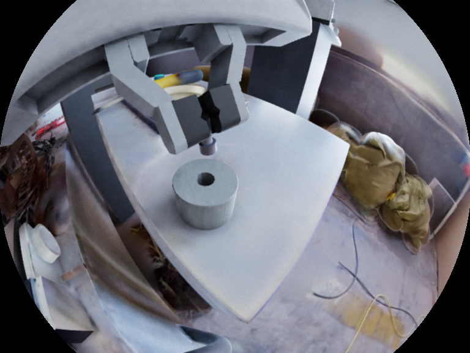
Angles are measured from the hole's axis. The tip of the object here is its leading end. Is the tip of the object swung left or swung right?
It's swung right.
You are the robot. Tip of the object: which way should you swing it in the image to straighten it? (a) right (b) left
b
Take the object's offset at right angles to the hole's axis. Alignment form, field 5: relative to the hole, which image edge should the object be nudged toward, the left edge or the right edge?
Left edge
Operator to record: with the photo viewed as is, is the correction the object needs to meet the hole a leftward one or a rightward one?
Leftward
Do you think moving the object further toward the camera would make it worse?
No
